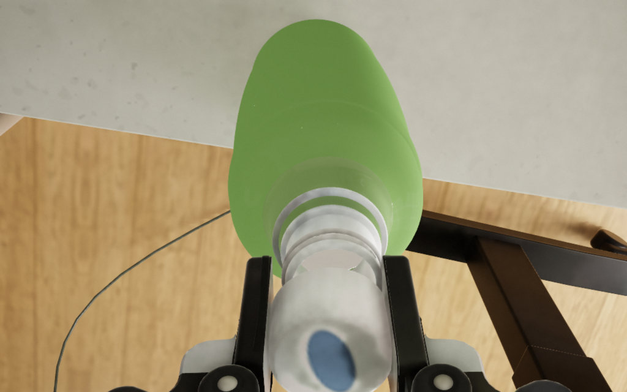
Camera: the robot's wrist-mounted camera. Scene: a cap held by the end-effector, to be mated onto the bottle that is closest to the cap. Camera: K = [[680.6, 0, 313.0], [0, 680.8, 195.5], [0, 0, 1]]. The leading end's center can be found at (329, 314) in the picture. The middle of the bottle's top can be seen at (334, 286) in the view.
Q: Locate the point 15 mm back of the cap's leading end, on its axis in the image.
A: (331, 356)
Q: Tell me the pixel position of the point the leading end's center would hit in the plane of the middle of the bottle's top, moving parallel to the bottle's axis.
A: (328, 301)
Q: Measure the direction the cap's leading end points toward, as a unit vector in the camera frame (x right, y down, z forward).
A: [-0.01, -0.50, 0.87]
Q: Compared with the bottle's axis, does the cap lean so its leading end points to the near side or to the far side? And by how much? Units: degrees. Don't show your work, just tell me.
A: Near side, 5°
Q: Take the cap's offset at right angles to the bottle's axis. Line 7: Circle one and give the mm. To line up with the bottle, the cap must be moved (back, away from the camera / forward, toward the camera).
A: Forward, toward the camera, 4.4 mm
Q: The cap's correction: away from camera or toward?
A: Toward the camera.
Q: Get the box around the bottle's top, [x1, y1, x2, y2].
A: [284, 243, 384, 327]
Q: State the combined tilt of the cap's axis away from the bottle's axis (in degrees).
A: 5°
